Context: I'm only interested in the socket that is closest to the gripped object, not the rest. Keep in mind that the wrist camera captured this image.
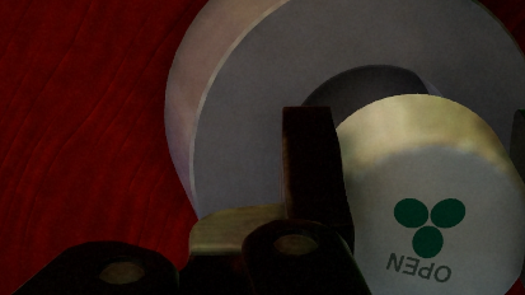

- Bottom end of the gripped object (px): [409, 184]
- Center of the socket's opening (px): [371, 152]
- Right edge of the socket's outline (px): [457, 147]
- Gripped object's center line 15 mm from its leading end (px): [425, 229]
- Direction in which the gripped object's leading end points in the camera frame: [-0.01, -0.30, 0.95]
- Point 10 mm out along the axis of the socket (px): [390, 172]
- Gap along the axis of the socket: 22.7 mm
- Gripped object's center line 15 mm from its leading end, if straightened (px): [446, 221]
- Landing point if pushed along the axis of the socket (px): [363, 138]
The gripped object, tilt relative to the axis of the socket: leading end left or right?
Right
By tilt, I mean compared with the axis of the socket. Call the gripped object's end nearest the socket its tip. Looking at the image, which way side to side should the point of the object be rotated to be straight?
Left
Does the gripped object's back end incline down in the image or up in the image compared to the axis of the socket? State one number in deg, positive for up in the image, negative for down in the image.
-4
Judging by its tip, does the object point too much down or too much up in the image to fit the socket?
up
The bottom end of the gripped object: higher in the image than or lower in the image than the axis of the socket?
Higher
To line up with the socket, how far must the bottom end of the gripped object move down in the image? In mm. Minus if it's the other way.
2.7
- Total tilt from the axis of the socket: 12°
